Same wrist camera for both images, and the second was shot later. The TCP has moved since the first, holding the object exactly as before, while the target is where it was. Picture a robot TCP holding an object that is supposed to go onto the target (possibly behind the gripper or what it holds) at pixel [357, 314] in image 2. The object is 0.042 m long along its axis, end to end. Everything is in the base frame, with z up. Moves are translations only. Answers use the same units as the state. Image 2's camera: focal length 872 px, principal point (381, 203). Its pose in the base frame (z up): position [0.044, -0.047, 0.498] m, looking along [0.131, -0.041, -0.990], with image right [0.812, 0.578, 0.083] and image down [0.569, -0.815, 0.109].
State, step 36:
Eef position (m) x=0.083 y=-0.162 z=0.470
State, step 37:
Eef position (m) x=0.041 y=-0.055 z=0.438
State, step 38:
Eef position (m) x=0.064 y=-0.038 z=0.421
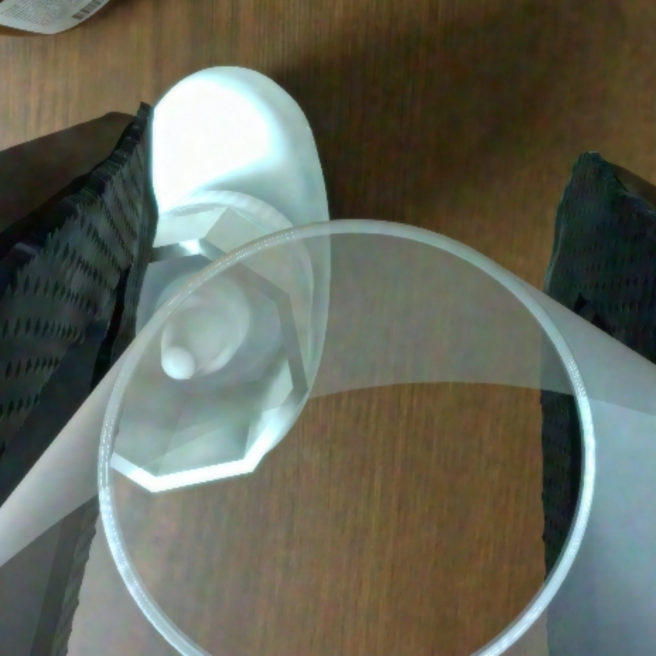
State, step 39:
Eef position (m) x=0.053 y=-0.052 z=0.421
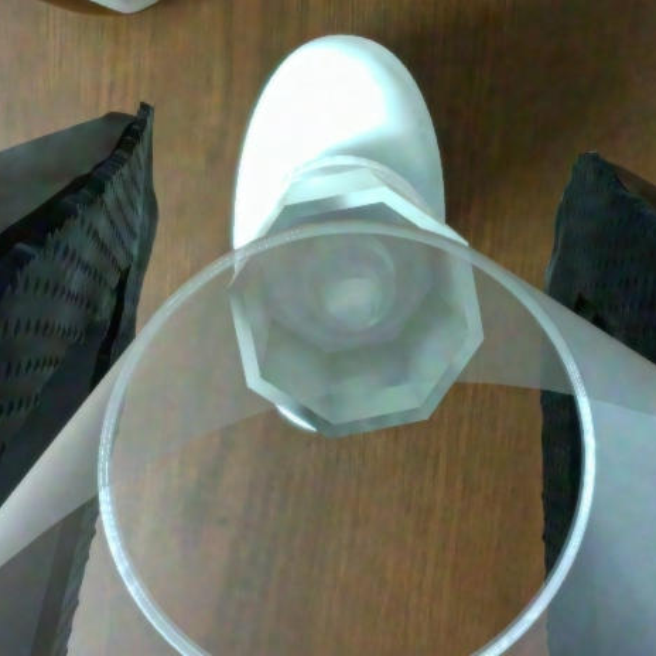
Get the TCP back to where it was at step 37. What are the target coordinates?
x=0.041 y=-0.055 z=0.438

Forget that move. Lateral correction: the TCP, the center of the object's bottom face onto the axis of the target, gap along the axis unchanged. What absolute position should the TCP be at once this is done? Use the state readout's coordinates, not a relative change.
x=0.053 y=-0.049 z=0.421

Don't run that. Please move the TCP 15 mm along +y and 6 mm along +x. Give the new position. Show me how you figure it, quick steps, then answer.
Now at x=0.053 y=-0.052 z=0.421
Move by x=0.006 y=0.015 z=0.000
x: 0.053 + 0.006 = 0.059
y: -0.052 + 0.015 = -0.037
z: 0.421 + 0.000 = 0.421
=> x=0.059 y=-0.037 z=0.421
